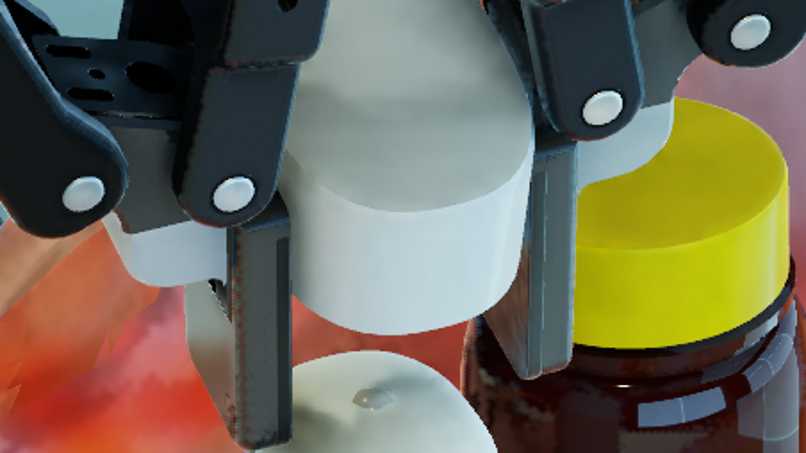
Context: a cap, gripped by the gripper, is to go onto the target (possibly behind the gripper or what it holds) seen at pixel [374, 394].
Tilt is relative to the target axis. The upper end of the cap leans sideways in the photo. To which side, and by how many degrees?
Right, 6°
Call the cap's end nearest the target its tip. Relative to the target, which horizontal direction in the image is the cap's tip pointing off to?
Left
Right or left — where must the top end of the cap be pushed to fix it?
It must be pushed to the left.
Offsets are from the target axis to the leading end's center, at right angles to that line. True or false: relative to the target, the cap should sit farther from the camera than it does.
False
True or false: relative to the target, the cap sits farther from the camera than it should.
True
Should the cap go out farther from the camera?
No
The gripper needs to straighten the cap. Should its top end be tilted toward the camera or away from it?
away
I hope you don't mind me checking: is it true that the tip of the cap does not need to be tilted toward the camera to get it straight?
No
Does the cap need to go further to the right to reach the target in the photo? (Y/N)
N
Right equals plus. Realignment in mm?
-0.8 mm
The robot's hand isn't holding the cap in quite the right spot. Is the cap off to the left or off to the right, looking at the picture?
It's off to the right.
